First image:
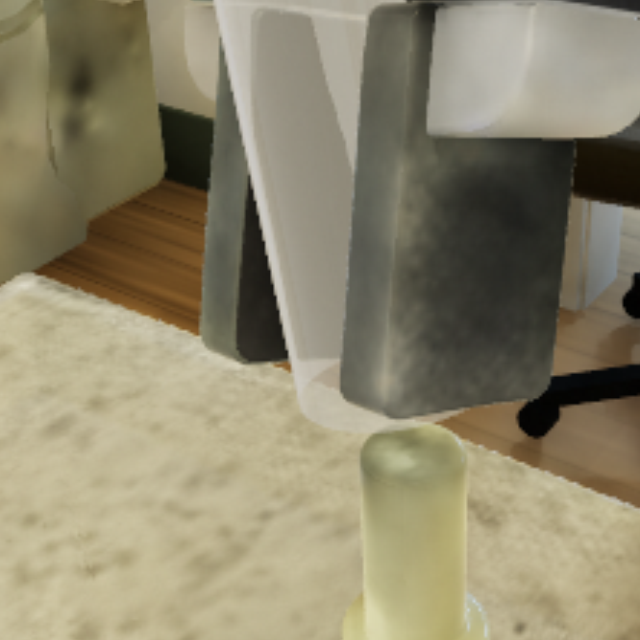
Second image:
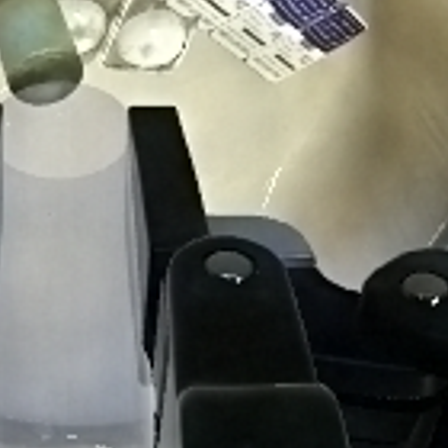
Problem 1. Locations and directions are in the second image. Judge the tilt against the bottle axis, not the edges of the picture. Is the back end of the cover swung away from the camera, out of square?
No

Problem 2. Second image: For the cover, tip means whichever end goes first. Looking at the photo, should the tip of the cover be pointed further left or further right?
It should be pointed further left.

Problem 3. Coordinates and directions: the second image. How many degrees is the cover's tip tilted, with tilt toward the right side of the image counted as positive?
13°

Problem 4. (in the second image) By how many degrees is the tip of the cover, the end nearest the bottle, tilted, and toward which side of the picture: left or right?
13° to the right

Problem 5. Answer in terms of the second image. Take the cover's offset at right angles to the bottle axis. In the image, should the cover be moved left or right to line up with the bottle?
Right

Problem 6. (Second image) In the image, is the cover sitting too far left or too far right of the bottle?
Left

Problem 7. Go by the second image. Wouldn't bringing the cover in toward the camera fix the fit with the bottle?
Yes

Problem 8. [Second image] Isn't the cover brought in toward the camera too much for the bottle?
No
